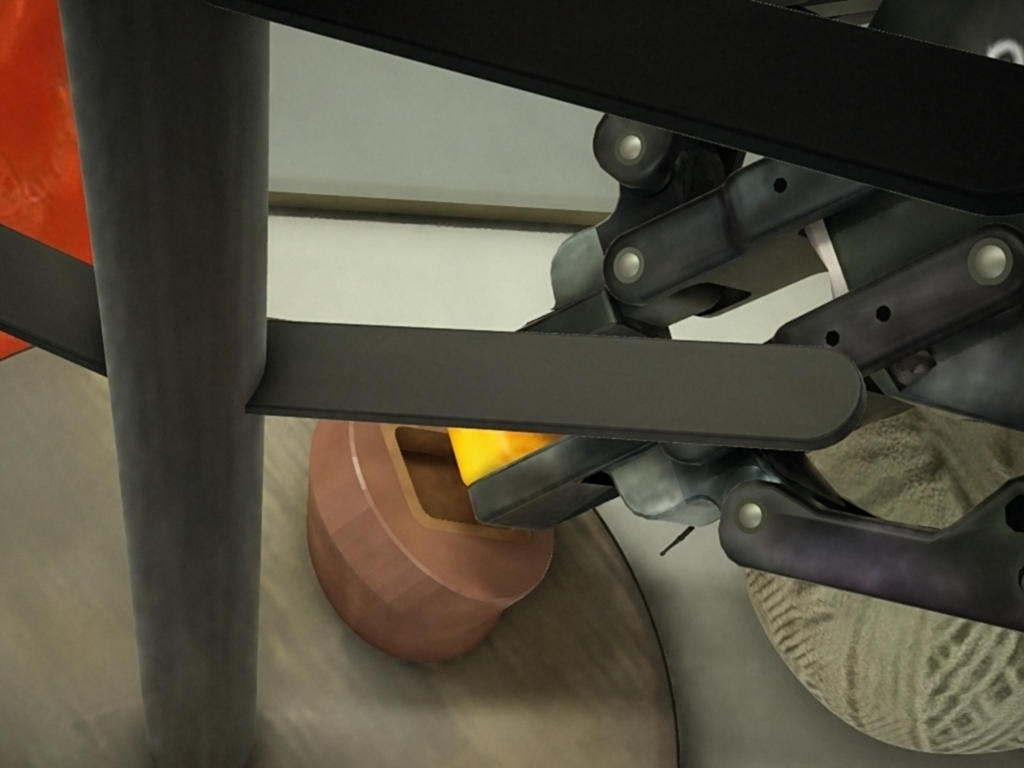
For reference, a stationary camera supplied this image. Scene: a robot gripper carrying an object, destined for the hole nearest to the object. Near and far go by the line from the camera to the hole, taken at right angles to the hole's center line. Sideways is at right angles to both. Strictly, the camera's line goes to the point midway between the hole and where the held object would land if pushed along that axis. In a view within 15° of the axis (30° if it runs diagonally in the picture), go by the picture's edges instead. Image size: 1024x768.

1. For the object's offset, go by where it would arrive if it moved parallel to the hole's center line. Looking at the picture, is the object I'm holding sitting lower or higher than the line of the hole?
lower
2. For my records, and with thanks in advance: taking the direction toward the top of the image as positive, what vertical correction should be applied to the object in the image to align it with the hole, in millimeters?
+0.7 mm
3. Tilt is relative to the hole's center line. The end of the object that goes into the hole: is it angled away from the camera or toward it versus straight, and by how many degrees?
Away from the camera, 5.9°
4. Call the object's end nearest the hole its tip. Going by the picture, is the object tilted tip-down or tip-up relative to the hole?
tip-up
